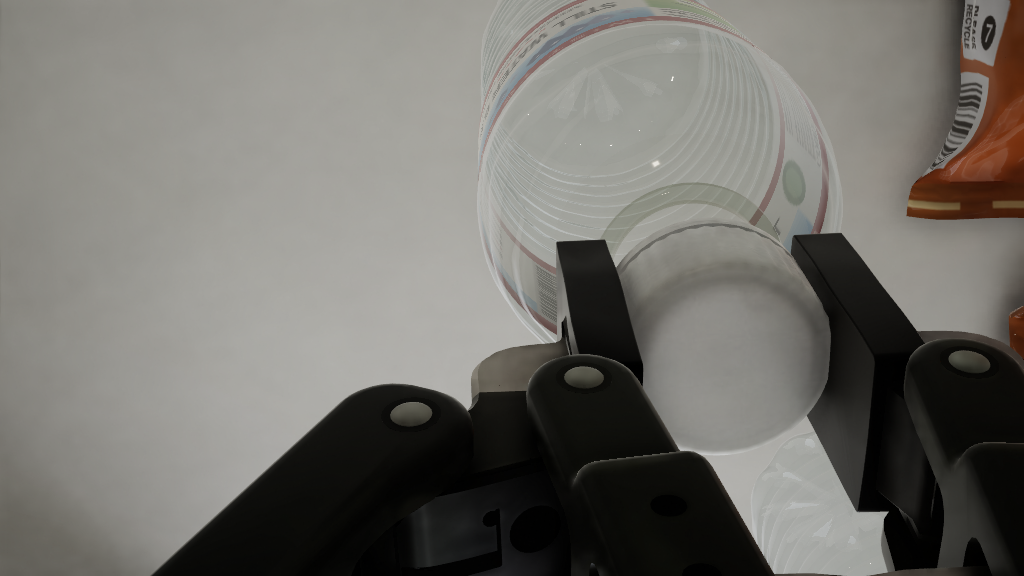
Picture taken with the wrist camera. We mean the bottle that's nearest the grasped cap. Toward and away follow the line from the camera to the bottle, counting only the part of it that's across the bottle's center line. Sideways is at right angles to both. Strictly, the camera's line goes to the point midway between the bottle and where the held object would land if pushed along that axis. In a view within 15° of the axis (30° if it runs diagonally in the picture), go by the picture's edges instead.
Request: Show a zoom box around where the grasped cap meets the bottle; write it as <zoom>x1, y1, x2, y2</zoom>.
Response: <zoom>490, 0, 930, 440</zoom>
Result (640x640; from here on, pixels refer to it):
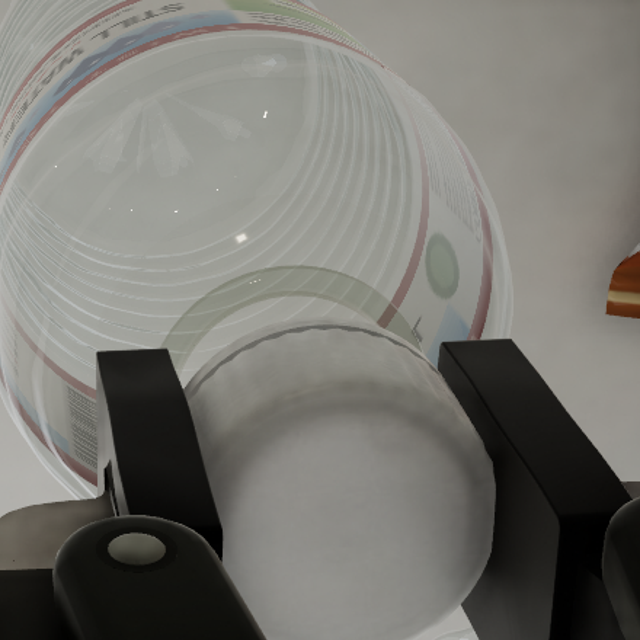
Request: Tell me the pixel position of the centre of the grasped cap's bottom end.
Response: (311, 458)
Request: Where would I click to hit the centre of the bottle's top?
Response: (289, 405)
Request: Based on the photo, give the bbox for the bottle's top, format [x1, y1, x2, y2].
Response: [147, 269, 432, 534]
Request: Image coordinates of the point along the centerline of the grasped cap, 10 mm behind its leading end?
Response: (331, 504)
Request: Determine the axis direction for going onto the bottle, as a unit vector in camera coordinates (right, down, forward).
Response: [-0.02, -0.37, 0.93]
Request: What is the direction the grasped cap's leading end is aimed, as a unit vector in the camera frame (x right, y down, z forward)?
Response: [-0.03, -0.38, 0.92]
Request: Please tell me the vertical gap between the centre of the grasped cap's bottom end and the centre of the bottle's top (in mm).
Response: 18 mm
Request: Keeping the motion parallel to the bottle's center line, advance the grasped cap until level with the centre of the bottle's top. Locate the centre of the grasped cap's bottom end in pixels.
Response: (281, 391)
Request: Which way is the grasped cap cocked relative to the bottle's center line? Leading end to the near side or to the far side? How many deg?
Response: near side, 1.1°
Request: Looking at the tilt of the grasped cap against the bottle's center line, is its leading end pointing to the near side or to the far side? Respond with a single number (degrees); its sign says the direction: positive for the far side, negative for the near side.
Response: -1.1
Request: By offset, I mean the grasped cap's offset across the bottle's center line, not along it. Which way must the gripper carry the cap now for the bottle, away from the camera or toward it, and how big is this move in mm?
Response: Away from the camera, 2 mm.
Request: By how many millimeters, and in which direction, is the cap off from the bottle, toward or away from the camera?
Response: 2 mm toward the camera
